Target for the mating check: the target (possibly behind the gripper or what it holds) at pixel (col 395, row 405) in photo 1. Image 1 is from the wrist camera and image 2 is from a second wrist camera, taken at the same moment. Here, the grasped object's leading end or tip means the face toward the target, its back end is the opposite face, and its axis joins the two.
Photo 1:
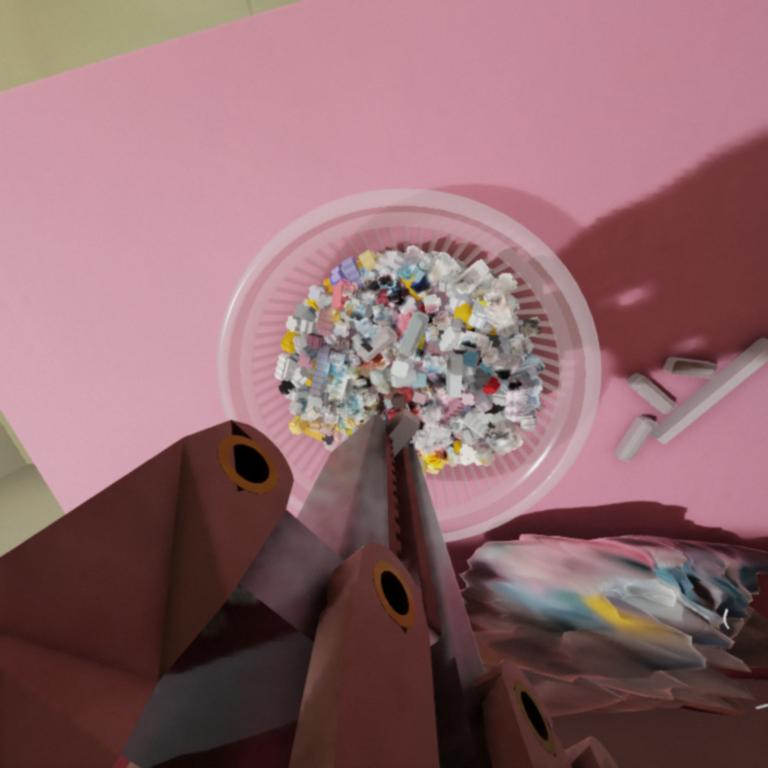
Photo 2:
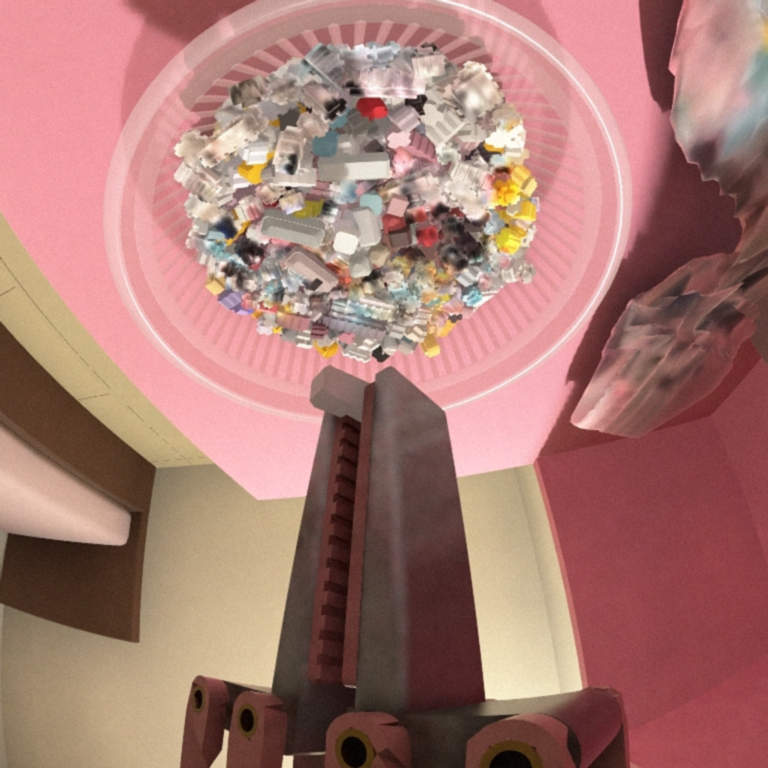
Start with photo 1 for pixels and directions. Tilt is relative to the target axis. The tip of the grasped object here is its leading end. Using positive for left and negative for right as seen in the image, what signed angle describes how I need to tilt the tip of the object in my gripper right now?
-2°

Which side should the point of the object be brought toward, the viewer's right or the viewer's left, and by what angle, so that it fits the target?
The viewer's right, 2°

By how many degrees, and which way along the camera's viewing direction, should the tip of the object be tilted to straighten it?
4° toward the camera

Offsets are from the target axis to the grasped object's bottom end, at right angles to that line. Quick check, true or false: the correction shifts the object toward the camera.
False

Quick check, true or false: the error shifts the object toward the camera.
True

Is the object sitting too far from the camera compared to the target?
No
